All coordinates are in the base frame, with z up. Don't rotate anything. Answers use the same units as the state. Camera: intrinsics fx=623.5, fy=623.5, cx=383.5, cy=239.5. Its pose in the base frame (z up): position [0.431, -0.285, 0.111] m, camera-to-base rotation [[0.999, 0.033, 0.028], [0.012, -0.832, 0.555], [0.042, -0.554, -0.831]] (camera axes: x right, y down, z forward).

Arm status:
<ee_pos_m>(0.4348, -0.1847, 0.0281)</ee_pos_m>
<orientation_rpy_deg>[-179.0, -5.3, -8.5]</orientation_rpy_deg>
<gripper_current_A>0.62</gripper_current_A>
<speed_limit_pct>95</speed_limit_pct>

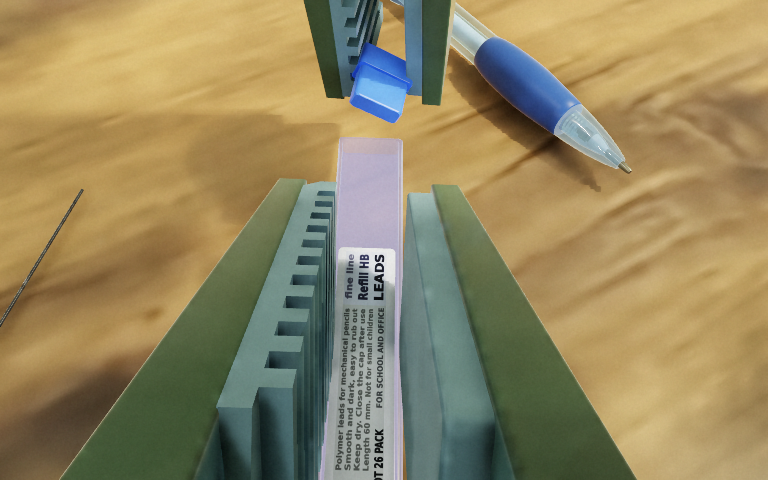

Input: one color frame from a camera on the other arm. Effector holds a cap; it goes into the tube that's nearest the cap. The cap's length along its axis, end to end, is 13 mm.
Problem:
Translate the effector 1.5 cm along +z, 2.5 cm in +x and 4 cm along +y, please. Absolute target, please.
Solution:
(0.4598, -0.1447, 0.0431)

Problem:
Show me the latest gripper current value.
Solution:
0.62 A
